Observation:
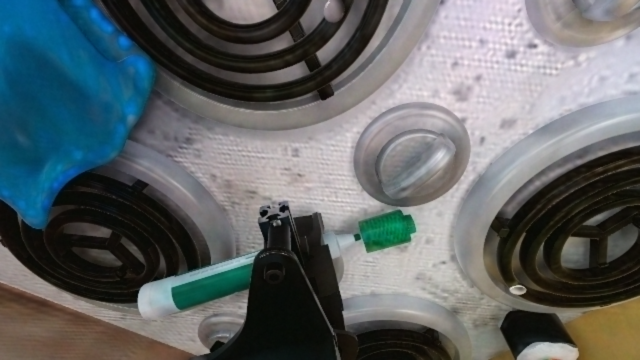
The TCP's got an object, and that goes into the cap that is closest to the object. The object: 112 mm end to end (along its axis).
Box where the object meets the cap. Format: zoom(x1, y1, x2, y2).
zoom(310, 180, 410, 280)
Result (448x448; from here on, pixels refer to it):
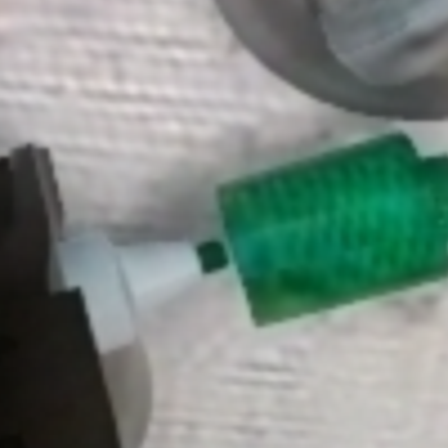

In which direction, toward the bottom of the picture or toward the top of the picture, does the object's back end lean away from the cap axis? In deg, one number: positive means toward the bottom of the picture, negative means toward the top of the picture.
2

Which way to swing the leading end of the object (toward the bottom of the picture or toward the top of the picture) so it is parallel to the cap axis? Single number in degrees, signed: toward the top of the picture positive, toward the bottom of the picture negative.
-2

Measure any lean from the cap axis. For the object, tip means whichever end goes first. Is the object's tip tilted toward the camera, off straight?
No.

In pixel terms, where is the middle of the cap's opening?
[233, 256]

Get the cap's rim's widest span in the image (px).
122 px

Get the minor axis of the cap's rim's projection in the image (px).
1 px

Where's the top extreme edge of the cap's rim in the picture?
[216, 198]

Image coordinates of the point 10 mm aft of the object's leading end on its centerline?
[145, 277]

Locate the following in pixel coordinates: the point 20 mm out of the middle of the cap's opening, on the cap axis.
[71, 301]

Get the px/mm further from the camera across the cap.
0.0

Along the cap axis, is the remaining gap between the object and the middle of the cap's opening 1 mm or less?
Yes

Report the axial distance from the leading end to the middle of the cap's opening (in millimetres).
0.9 mm

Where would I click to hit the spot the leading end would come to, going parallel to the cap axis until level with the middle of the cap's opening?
[232, 250]

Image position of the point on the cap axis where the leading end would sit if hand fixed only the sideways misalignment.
[226, 258]

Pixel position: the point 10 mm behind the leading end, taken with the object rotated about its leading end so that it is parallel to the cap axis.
[144, 274]

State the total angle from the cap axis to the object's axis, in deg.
11°
